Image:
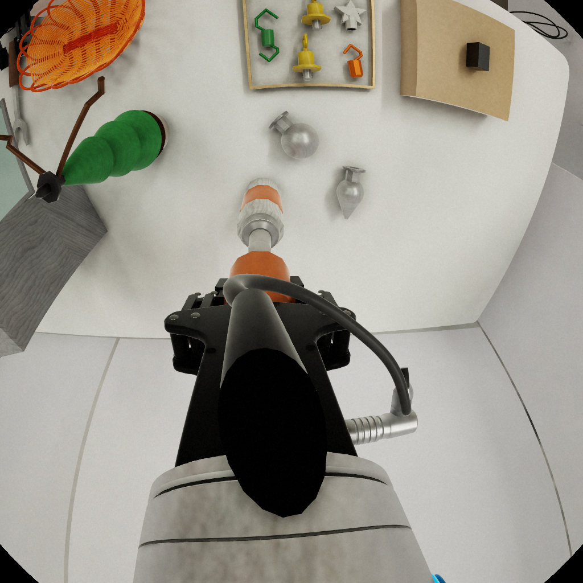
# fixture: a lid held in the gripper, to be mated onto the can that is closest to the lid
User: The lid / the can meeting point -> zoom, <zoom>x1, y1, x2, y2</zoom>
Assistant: <zoom>200, 210, 300, 310</zoom>
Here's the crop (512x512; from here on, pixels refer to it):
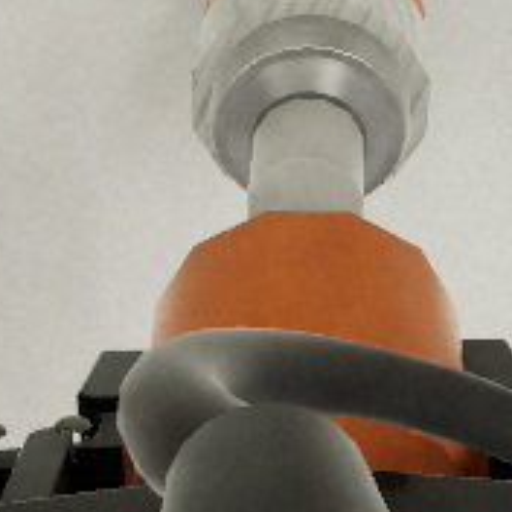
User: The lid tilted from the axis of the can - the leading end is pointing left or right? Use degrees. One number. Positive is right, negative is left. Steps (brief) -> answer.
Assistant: Leading end at [305, 335]
10 mm back along its center line: [305, 380]
If it were straight, that would be at [304, 380]
The difference has a component of 1.7 px right
At about 7.32 px/mm, that's 1.7 / 7.32 = 0.2 mm
Its tail end leans asin(0.2 / 10) = 1° that way, so its leading end points left
Final answer: -1
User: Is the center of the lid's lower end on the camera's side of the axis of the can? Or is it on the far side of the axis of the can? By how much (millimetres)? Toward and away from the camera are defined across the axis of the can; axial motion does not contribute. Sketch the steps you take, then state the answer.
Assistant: Leading end at [305, 335], can at [305, 208]
Gap along the axis ≈ 26.6 mm
Pushed straight on, it lands at [309, 230]
Its miss has a component of 21.6 px away from the camera
Scale that way ≈ 5.36 px/mm
Offset = 21.6 / 5.36 = 4.0 mm
Final answer: far side, 4.0 mm
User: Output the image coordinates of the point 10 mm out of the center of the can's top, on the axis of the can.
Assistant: [303, 245]
